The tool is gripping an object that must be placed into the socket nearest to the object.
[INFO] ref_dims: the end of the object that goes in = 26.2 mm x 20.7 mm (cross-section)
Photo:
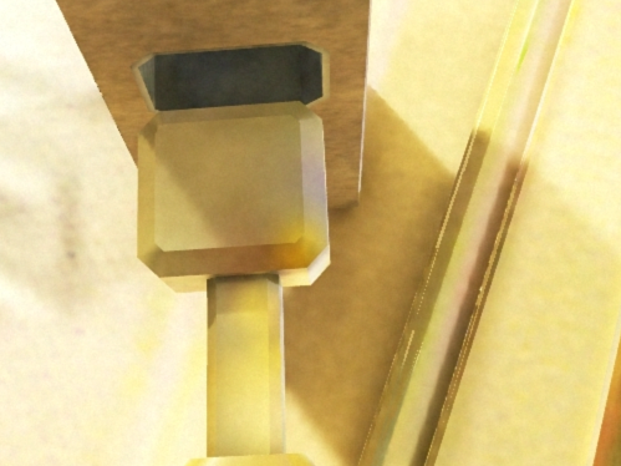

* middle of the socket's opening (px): (234, 82)
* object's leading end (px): (234, 121)
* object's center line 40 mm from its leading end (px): (246, 404)
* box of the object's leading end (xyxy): [146, 96, 313, 143]
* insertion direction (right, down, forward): [-0.05, -0.91, 0.41]
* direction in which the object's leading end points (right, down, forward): [-0.05, -0.95, 0.31]
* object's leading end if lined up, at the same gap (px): (236, 129)
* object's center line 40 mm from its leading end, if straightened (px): (245, 401)
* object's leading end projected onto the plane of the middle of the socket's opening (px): (232, 73)
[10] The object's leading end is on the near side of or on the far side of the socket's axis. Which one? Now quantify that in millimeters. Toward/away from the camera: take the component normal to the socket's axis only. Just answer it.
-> near side, 3.1 mm
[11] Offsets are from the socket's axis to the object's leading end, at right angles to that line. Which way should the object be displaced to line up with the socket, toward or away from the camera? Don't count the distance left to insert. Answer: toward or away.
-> away
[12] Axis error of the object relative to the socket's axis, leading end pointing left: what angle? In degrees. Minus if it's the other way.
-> 0
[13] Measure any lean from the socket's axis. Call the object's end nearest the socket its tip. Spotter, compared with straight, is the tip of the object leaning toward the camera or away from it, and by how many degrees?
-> Toward the camera, 6°
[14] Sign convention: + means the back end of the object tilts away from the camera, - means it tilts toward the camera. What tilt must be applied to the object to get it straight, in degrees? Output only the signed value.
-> -6
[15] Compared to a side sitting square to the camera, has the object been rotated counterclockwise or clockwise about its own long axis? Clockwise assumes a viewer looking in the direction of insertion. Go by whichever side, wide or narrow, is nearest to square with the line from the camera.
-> counterclockwise
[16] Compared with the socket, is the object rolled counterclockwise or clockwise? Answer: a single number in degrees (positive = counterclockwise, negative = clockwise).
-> 1
